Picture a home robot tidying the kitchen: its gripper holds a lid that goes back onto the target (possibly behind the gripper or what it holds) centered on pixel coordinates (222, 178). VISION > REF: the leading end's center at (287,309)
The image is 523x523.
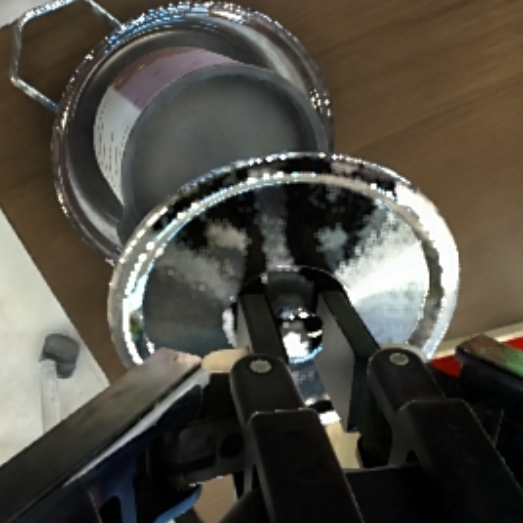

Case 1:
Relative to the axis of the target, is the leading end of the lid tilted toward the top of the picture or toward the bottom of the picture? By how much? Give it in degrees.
11.6° up
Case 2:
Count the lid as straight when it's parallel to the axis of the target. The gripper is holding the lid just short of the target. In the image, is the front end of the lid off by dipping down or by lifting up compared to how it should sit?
up
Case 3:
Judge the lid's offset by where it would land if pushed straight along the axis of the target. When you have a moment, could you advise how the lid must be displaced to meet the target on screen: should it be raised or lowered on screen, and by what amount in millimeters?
Raised, 28.7 mm
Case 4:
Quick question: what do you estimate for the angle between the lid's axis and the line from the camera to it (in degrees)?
41.7
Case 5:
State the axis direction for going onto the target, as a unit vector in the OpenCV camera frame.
[-0.25, -0.48, 0.84]
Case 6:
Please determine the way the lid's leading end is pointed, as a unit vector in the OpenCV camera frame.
[-0.01, -0.66, 0.75]
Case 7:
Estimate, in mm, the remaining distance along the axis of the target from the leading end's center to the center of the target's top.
31.1 mm
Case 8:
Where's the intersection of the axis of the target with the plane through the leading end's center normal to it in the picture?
(262,214)
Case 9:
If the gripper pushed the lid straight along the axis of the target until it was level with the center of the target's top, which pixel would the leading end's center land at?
(248,263)
